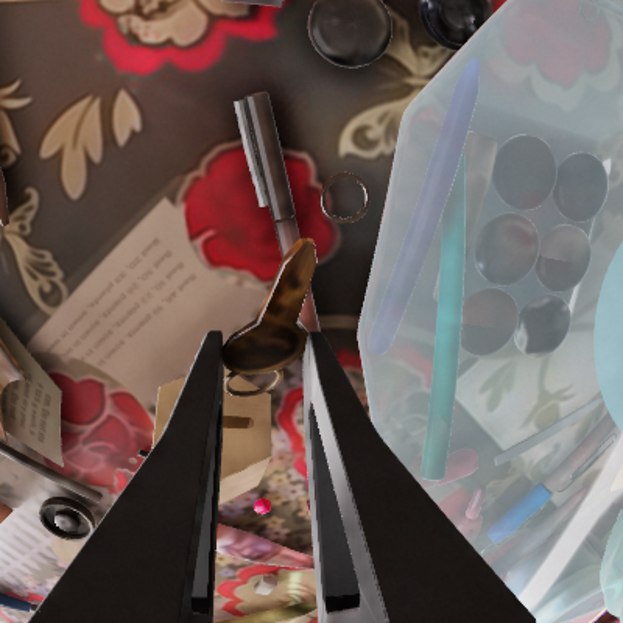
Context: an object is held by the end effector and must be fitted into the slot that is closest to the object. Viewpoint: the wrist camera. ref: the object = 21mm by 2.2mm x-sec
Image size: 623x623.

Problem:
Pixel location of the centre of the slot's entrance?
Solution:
(213, 421)
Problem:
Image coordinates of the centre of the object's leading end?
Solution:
(247, 395)
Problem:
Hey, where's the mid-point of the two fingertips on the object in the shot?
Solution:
(264, 346)
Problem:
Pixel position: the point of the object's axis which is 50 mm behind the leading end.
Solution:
(299, 261)
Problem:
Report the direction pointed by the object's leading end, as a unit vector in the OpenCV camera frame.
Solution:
[-0.24, 0.74, 0.63]
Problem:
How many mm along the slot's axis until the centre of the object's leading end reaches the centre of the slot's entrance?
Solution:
11.1 mm
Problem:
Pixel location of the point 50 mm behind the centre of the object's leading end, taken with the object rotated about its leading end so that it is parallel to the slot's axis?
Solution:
(271, 279)
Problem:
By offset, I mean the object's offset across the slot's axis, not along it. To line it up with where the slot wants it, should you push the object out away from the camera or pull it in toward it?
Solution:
Pull in
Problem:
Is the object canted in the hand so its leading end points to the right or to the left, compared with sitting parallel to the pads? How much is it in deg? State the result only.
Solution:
Left, 11 degrees
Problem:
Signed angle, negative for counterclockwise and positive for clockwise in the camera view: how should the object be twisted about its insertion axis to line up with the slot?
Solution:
12°
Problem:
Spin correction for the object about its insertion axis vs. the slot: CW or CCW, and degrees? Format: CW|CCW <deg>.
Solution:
CW 12
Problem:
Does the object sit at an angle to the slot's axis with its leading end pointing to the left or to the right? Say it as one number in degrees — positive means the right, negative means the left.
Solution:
-6
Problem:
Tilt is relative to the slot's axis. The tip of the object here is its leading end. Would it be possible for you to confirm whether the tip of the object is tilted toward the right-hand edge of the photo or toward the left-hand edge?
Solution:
It is tilted toward the left-hand edge.
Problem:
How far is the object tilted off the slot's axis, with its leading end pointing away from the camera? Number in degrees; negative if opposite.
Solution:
-7
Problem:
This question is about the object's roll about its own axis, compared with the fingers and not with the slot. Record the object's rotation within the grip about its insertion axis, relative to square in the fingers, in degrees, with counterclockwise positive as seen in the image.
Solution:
+13°
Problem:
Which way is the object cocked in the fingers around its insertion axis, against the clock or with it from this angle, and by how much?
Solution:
Against the clock, 13°
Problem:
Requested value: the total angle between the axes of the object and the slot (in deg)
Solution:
9 degrees
